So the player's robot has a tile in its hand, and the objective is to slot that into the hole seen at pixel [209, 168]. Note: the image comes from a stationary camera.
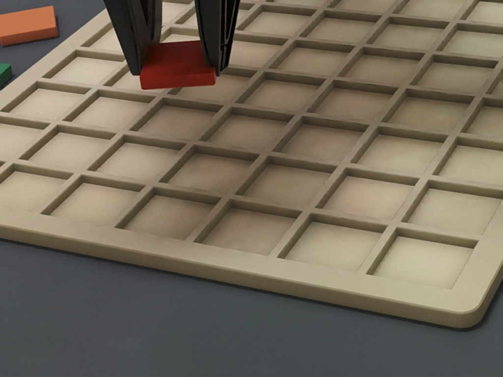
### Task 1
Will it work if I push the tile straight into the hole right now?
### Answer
Not yet. Turn the tile 22° clockwise, as seen from its back end. Move the tile 4.3 mm to the right and 10.6 mm nearer to the camera. Then guide it straight in.
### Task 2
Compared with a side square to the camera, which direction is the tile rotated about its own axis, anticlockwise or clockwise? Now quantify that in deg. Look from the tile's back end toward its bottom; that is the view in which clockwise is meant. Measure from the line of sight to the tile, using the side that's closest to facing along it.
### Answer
Clockwise, 11°
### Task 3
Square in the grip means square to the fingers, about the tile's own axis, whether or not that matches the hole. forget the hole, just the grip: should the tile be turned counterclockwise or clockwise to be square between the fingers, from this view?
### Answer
clockwise
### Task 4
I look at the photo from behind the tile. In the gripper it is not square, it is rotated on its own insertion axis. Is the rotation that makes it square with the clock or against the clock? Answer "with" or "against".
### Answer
with
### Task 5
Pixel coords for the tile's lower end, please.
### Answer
(182, 70)
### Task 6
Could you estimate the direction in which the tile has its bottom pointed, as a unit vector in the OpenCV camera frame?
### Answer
[0.11, 0.83, 0.54]
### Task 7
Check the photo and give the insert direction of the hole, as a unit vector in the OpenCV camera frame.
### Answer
[0.11, 0.85, 0.52]
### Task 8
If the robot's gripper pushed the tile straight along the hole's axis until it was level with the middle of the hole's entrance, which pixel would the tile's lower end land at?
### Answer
(195, 155)
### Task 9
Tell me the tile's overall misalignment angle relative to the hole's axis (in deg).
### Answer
2°
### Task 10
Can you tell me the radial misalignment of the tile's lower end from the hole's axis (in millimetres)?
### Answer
11.4 mm
